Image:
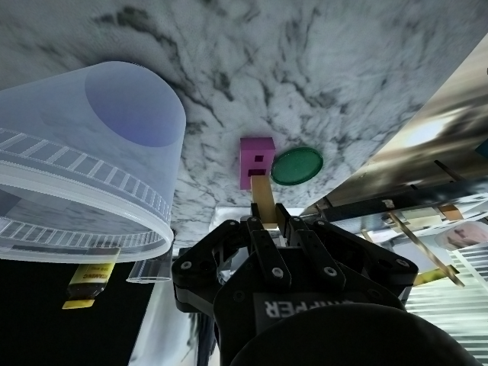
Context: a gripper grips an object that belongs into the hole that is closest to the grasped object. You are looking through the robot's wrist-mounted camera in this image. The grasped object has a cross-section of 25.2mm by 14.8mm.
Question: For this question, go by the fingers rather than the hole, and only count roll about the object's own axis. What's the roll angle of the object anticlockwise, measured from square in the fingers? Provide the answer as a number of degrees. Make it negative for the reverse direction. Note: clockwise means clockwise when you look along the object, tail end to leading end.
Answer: 1
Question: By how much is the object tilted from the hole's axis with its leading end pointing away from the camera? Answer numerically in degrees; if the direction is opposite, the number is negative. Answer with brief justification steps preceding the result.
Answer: If it were straight, the object would be seen about 51° from end-on
It's seen about 47° from end-on
Its tail end leans 51 - 47 = 4° nearer to the camera, so its leading end points further from the camera
Answer: 4
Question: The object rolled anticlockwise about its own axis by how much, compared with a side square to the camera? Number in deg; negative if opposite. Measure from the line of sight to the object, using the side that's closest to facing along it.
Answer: -11
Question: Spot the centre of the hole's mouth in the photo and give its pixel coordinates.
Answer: [256, 172]
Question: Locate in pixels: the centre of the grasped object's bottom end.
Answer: [259, 178]
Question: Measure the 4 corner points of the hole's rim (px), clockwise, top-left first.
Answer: [248, 169], [266, 168], [264, 176], [247, 176]
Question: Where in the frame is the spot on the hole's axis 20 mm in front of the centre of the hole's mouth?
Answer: [258, 183]
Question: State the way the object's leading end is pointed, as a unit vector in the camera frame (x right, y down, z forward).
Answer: [-0.04, -0.75, 0.66]
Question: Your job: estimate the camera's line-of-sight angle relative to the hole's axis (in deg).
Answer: 49°
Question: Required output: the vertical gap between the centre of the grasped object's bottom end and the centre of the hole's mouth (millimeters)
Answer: 8.2 mm
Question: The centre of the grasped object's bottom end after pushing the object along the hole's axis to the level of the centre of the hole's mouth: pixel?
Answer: [258, 174]
